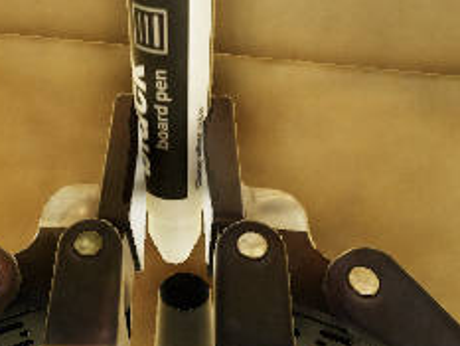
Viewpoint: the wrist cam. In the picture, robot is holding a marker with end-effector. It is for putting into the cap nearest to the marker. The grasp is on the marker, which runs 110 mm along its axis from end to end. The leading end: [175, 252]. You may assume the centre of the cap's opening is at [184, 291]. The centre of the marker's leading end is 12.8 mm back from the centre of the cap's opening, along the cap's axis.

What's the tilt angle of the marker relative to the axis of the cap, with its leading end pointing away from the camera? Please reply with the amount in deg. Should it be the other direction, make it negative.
8

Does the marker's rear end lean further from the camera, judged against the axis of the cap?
No

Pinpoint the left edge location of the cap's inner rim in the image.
[159, 291]

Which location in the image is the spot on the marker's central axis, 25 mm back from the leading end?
[174, 187]

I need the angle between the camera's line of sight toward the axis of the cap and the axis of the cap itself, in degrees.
45

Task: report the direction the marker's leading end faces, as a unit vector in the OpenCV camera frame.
[0.03, 0.82, 0.58]

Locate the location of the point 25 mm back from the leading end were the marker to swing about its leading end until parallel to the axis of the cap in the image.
[173, 179]

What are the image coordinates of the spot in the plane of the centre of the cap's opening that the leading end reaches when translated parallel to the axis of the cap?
[175, 285]
